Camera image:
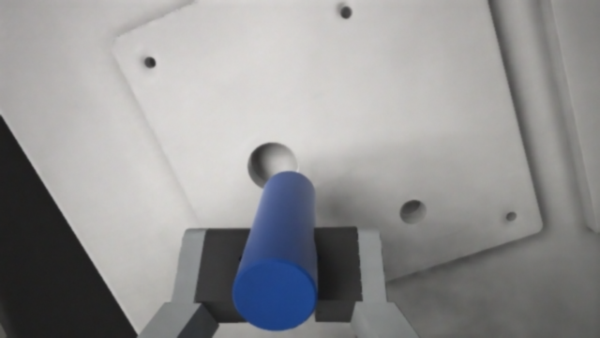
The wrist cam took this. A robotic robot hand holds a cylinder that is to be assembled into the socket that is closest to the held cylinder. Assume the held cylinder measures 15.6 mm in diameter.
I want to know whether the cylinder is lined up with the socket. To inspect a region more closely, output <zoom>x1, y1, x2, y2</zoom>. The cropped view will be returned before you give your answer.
<zoom>180, 88, 430, 338</zoom>
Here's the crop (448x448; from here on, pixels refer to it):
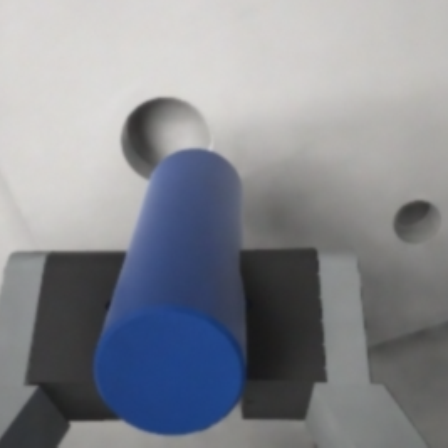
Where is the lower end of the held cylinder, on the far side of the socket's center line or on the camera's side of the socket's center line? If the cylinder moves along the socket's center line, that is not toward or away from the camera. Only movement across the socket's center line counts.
far side
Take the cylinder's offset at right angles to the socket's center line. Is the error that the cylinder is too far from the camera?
Yes
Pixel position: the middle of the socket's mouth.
(166, 141)
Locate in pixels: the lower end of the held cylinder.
(195, 192)
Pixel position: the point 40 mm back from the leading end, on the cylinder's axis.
(176, 326)
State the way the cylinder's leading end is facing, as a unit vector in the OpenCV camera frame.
[0.03, -0.31, 0.95]
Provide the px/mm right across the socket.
5.5
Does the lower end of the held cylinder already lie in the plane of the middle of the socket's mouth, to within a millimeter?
no
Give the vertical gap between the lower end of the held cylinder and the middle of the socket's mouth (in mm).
16.9 mm
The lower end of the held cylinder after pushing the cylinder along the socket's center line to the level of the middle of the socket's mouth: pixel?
(200, 158)
